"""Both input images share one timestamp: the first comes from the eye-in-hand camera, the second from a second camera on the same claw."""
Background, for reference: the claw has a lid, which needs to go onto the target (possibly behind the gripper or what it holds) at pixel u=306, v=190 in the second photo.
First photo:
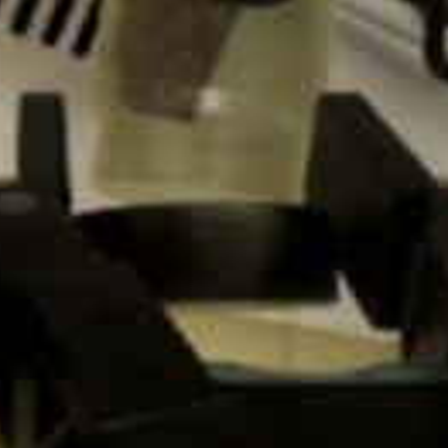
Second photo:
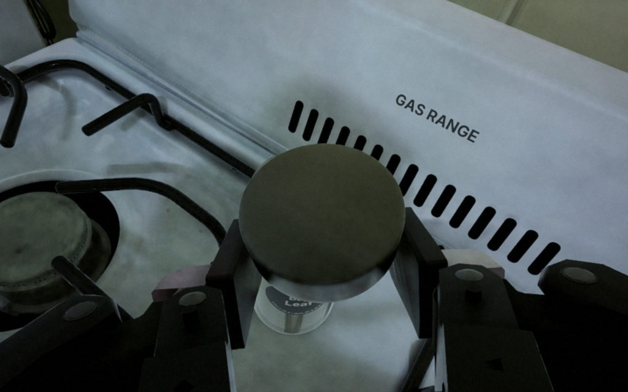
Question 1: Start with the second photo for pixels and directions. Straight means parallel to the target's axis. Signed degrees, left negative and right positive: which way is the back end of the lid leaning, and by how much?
-9°
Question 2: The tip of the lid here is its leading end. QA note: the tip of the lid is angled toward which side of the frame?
Right
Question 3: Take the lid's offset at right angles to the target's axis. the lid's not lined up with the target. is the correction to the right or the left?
to the left
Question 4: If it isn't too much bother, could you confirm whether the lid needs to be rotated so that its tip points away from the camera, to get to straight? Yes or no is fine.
No
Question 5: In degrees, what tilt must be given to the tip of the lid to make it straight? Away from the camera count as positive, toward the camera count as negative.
-4°
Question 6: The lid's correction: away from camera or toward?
Away from the camera.
